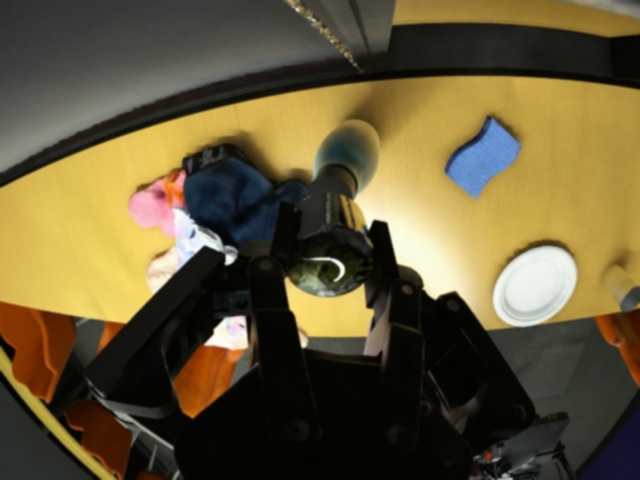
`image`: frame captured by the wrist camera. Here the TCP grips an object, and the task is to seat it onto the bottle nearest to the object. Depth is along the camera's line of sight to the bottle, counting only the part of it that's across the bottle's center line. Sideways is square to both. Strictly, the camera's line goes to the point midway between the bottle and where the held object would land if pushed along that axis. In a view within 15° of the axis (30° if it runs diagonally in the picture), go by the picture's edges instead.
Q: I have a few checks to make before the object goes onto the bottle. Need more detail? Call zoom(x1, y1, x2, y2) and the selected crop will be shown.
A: zoom(210, 90, 430, 310)
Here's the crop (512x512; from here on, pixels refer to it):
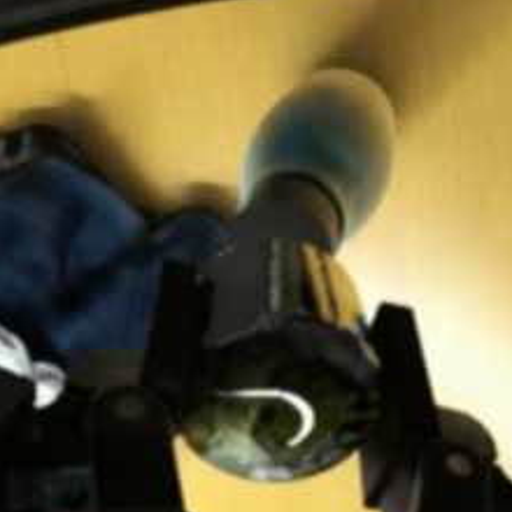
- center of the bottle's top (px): [277, 252]
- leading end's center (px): [270, 320]
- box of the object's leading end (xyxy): [177, 237, 361, 394]
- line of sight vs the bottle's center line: 21°
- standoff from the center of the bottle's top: 74 mm
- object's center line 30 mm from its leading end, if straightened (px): [242, 389]
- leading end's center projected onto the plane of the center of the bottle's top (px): [309, 221]
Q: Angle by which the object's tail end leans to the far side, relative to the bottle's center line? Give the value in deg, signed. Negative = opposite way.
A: 3
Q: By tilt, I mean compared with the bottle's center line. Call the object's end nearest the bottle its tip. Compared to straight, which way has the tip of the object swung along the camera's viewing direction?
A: Toward the camera
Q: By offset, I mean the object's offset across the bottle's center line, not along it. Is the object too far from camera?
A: No
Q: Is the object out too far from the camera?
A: No
